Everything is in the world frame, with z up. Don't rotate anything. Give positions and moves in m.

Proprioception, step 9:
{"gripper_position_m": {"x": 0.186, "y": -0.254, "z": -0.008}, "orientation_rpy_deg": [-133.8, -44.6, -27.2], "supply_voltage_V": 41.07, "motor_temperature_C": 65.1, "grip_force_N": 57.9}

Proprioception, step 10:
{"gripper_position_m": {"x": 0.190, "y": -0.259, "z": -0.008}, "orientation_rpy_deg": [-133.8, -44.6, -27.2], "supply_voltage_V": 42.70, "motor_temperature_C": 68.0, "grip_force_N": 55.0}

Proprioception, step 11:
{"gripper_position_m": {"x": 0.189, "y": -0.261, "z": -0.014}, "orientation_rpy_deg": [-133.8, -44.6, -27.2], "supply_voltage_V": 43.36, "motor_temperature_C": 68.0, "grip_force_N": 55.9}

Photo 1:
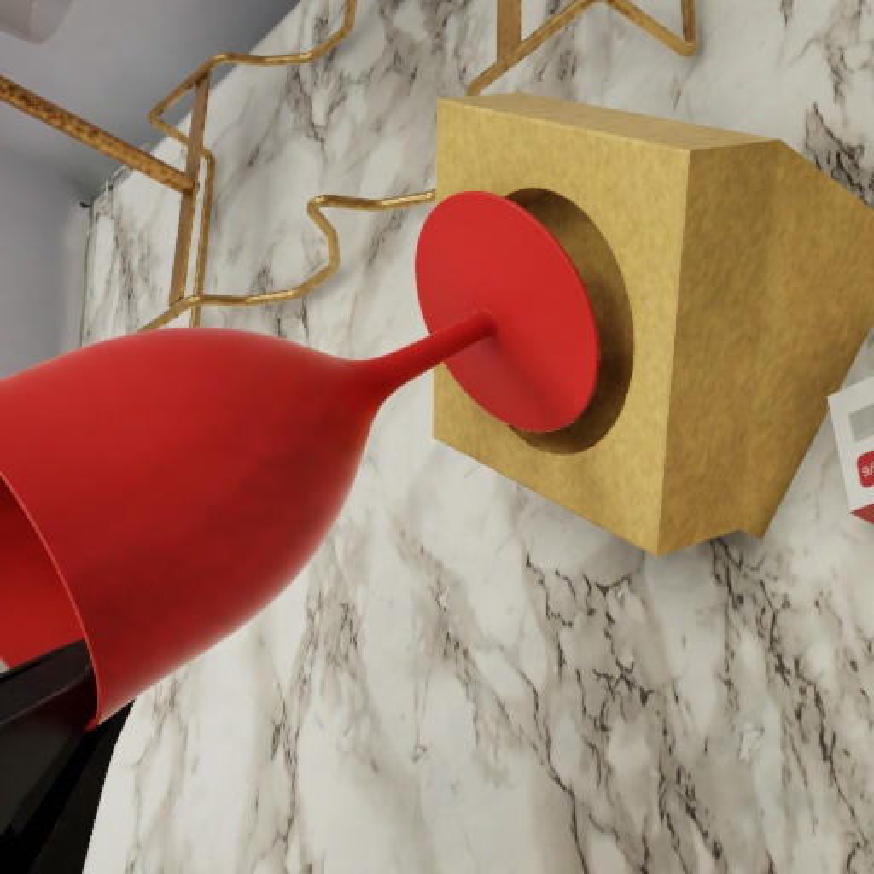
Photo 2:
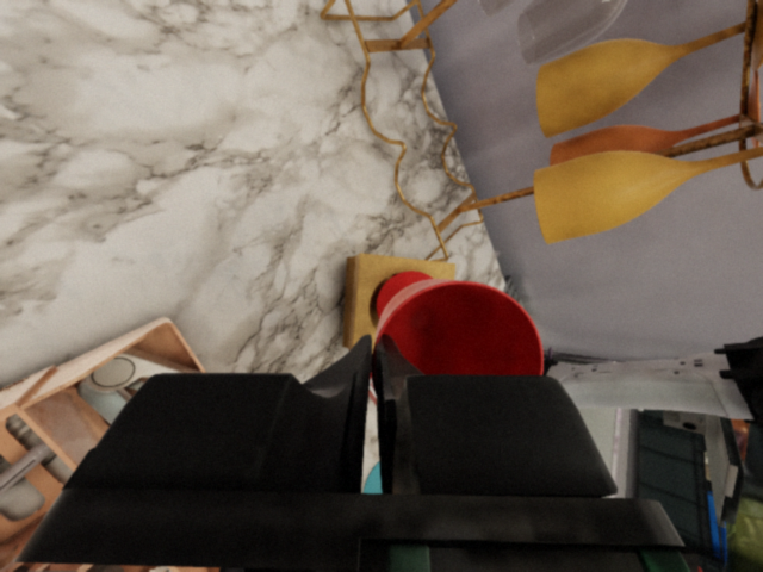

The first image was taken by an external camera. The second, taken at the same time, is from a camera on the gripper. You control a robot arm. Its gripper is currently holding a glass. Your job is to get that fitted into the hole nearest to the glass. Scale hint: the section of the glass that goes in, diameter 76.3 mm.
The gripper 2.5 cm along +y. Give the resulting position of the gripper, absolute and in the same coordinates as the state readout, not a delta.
{"x": 0.189, "y": -0.236, "z": -0.014}

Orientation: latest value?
[-133.8, -44.6, -27.2]

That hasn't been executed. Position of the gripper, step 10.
{"x": 0.190, "y": -0.259, "z": -0.008}
